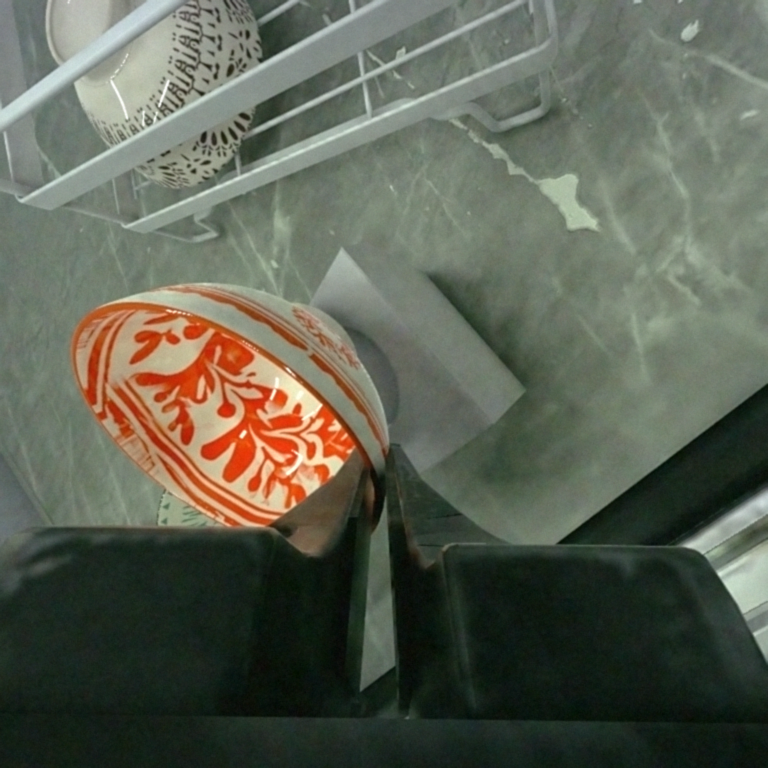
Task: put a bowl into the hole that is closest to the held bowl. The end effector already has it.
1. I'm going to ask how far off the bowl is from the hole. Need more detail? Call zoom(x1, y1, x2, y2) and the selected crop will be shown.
zoom(140, 100, 490, 450)
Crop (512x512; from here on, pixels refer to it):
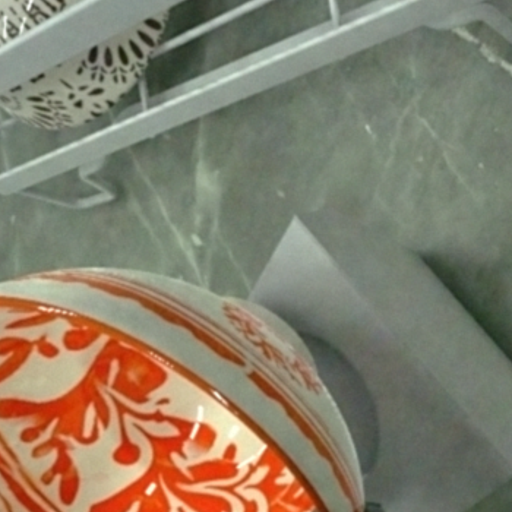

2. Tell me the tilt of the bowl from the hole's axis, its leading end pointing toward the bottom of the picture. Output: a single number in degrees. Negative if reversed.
-21

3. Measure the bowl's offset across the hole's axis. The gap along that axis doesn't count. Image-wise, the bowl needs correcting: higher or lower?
Lower

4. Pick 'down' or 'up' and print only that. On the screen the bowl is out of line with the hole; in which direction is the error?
up

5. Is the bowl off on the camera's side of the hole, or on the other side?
the other side

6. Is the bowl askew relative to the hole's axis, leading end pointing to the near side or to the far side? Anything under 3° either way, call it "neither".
far side
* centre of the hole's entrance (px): (308, 414)
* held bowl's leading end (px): (247, 364)
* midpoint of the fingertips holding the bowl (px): (349, 497)
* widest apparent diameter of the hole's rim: 172 px
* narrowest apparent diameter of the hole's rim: 118 px
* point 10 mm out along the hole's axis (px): (286, 425)
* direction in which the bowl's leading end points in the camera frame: [0.34, -0.62, 0.71]
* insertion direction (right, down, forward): [0.58, -0.35, 0.73]
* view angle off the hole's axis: 47°
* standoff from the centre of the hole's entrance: 9 mm
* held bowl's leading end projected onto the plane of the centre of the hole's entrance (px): (267, 356)
